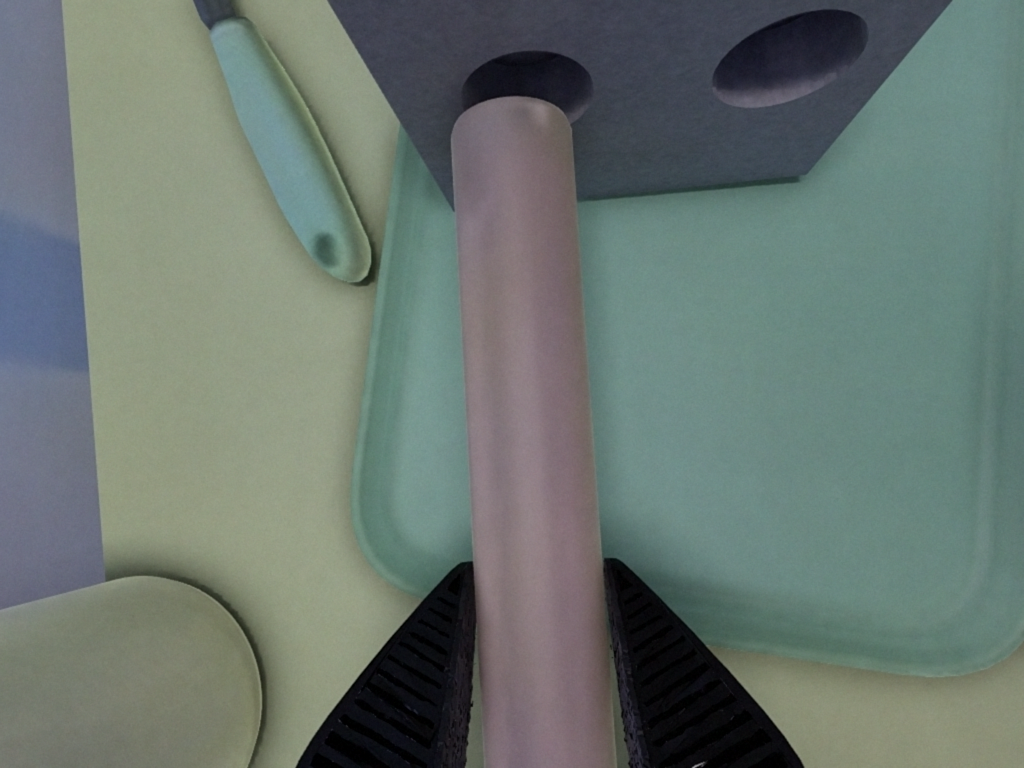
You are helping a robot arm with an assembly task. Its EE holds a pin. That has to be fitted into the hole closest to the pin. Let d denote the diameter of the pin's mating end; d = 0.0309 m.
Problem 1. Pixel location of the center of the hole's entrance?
(527, 99)

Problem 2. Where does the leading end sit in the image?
(510, 128)

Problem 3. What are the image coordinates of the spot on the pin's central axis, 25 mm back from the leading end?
(516, 225)

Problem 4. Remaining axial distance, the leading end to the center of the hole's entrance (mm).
7 mm

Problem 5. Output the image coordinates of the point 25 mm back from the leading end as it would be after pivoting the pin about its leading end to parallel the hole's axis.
(515, 224)

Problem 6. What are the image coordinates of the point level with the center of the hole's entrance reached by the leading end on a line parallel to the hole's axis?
(509, 100)

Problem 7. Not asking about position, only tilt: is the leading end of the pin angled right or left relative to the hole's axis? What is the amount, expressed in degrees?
1 deg left

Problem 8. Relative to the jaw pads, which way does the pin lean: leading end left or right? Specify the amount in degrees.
0 deg

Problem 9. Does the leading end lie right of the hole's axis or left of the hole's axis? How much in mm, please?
4 mm left

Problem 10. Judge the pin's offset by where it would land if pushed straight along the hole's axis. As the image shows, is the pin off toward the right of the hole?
No

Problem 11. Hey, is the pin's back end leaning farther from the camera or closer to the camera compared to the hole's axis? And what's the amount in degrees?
1 deg farther
